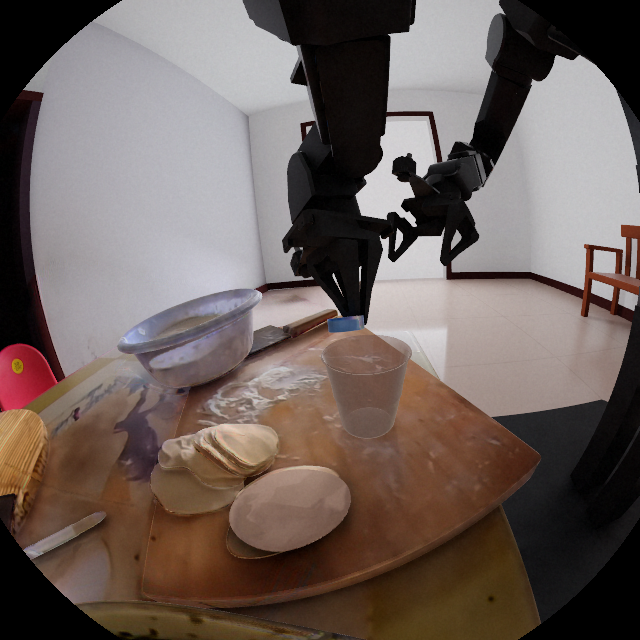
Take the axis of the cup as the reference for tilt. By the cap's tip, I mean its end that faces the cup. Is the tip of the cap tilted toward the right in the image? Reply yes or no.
yes

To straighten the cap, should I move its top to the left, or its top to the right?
Top to the right

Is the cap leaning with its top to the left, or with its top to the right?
Top to the left

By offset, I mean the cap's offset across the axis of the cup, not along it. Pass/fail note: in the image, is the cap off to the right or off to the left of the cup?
Off to the left

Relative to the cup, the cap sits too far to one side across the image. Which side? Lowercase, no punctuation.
left

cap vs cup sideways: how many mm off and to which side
16 mm, left

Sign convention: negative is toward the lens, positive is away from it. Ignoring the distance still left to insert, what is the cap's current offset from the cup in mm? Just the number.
33

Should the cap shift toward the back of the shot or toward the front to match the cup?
Toward the front

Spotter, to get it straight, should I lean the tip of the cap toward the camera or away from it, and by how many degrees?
Away from the camera, 17°
